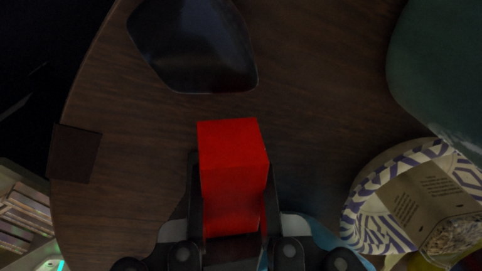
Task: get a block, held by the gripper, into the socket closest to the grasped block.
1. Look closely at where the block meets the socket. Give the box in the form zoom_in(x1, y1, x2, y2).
zoom_in(160, 70, 350, 260)
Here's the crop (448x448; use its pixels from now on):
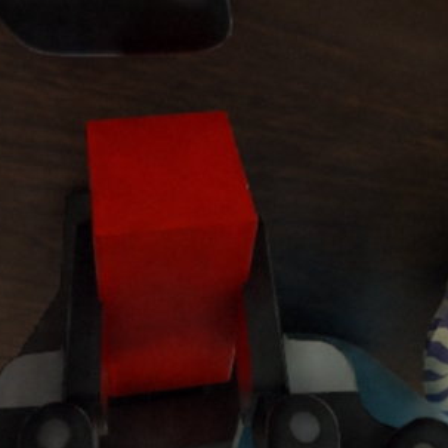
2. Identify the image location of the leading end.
(162,334)
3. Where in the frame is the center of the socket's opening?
(143,346)
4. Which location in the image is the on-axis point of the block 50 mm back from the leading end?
(165,199)
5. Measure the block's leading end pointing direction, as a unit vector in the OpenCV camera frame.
[-0.04, 0.71, 0.70]
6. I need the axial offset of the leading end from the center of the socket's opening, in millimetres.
5 mm
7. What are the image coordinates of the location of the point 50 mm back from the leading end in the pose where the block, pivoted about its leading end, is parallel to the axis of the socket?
(168,180)
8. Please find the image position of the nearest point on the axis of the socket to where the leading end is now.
(143,334)
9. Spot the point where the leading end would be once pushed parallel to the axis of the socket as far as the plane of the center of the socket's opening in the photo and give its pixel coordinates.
(161,347)
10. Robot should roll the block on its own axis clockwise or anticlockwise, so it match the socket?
anticlockwise
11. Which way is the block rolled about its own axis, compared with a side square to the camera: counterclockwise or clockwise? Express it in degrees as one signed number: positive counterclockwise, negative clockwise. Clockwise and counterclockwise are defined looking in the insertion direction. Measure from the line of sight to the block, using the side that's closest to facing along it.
+9
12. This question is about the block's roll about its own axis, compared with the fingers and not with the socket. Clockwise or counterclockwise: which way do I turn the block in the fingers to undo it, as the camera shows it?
clockwise
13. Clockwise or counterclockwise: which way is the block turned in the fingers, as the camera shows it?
counterclockwise
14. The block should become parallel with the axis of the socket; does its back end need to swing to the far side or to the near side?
far side
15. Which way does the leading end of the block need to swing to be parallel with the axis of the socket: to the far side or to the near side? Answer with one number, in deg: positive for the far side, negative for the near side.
-6
